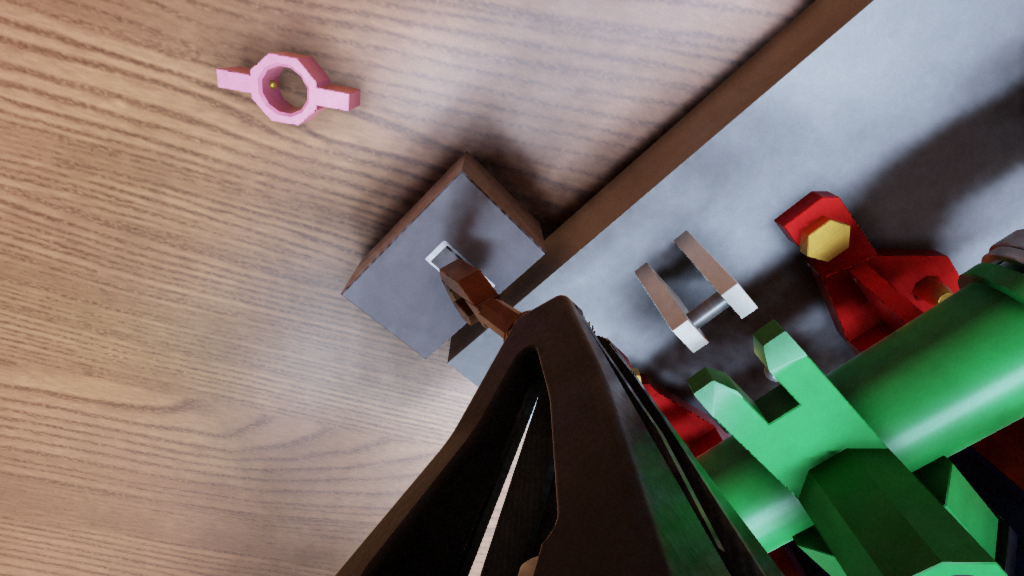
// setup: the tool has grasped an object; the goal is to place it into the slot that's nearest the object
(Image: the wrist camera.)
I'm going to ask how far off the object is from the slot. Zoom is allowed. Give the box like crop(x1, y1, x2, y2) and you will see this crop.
crop(350, 220, 560, 430)
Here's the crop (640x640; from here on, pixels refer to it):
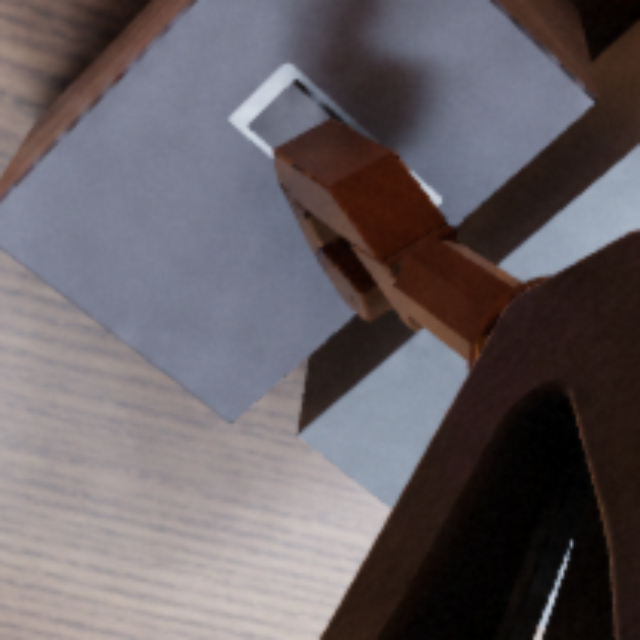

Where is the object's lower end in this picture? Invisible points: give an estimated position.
(325, 203)

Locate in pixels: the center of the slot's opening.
(337, 160)

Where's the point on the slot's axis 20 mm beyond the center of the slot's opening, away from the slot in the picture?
(325, 237)

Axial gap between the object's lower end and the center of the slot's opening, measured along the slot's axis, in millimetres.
10.5 mm

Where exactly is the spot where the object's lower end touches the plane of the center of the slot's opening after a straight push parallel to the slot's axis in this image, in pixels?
(332, 164)

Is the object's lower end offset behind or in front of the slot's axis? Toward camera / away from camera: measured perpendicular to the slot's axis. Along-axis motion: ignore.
behind

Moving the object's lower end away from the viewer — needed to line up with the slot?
no

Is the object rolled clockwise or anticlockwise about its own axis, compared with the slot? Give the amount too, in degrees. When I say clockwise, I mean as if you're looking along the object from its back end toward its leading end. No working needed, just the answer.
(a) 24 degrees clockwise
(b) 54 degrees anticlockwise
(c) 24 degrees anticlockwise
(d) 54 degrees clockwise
a

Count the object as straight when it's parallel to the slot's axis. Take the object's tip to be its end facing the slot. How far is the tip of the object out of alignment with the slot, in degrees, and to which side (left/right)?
21 degrees, left

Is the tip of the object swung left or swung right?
It's swung left.

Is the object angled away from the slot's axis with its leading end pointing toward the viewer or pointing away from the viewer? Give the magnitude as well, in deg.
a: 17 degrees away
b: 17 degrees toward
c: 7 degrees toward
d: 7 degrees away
a
